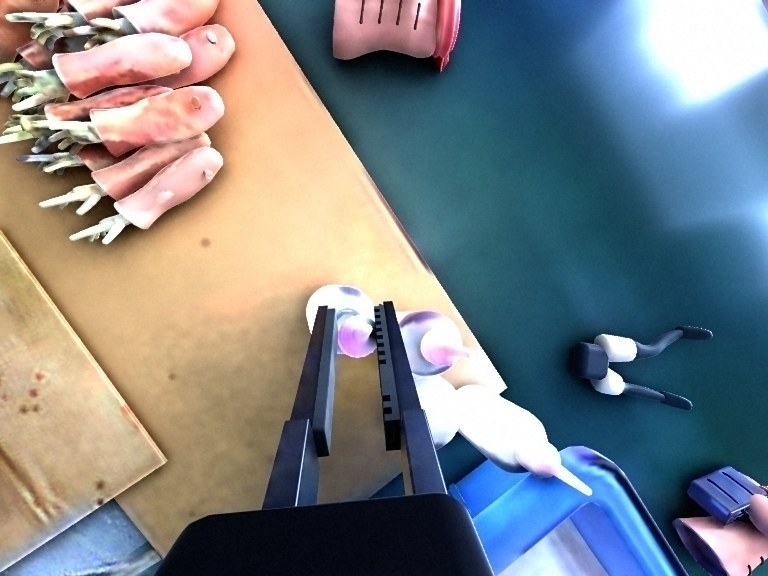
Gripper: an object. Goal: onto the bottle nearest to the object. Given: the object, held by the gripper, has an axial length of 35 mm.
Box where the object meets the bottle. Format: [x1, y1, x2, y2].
[300, 290, 410, 400]
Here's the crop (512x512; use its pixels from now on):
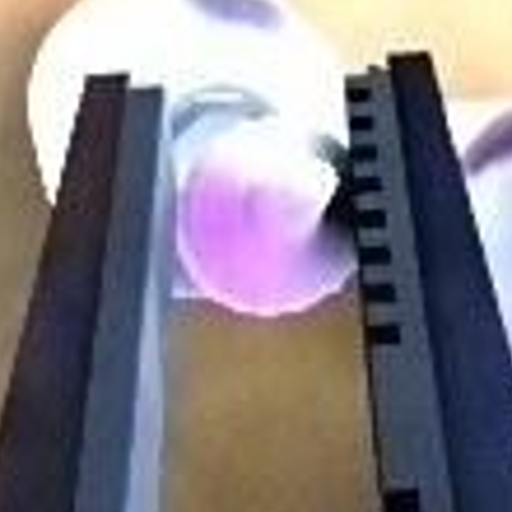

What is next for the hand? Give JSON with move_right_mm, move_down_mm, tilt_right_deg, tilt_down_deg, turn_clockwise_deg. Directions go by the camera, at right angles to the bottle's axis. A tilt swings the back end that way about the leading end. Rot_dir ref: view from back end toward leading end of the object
{"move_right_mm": -3.6, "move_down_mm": -4.7, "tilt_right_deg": -1, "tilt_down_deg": 14, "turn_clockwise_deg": 0}

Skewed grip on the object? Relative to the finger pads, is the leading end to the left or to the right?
Left
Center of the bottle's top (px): (222, 163)
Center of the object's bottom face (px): (264, 221)
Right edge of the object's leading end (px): (356, 219)
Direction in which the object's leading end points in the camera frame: [-0.17, 0.23, 0.96]

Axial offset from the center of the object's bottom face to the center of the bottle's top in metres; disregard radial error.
Can't tell exactly from nearly end-on: probably 0.0000 to 0.0100 m. A side view would help.
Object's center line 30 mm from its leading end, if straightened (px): (292, 287)
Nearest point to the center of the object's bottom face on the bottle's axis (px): (224, 169)
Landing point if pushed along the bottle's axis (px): (261, 213)
